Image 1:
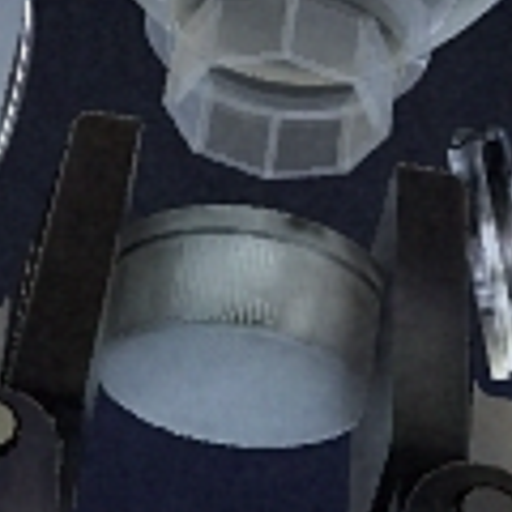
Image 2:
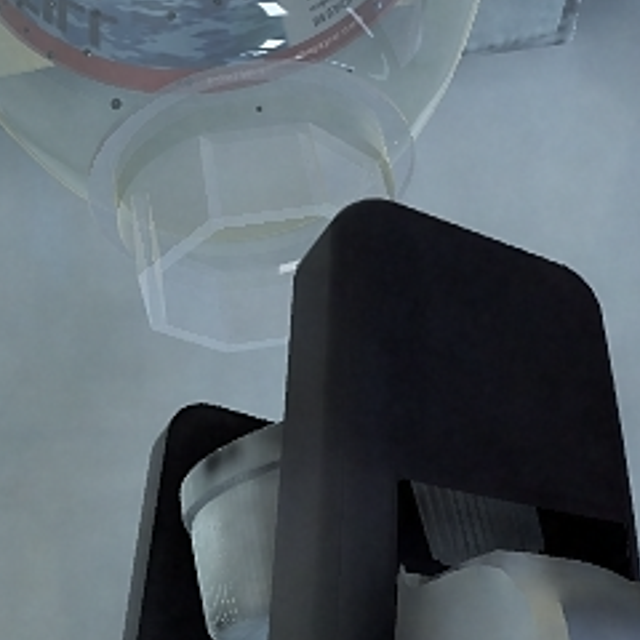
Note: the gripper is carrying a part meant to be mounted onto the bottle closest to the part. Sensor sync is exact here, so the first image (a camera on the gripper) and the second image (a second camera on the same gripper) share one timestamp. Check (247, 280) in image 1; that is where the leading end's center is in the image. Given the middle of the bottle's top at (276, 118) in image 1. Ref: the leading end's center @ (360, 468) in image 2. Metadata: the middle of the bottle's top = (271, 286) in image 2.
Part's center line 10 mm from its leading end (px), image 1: (235, 370)
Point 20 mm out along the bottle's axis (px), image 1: (252, 287)
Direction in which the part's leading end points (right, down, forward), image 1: [0.13, -0.82, 0.56]
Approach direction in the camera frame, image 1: [0.13, -0.82, 0.56]
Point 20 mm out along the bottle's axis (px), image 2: (314, 510)
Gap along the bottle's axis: 16.4 mm
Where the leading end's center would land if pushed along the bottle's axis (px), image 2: (322, 294)
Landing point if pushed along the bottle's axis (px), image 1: (266, 145)
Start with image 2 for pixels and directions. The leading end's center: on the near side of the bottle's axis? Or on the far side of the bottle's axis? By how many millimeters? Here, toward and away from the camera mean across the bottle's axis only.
3.0 mm to the far side
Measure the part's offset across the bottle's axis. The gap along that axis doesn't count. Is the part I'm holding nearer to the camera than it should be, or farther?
It's farther than it should be.
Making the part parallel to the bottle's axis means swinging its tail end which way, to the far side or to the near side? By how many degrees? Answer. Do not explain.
0.0°
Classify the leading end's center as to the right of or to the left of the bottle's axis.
Right
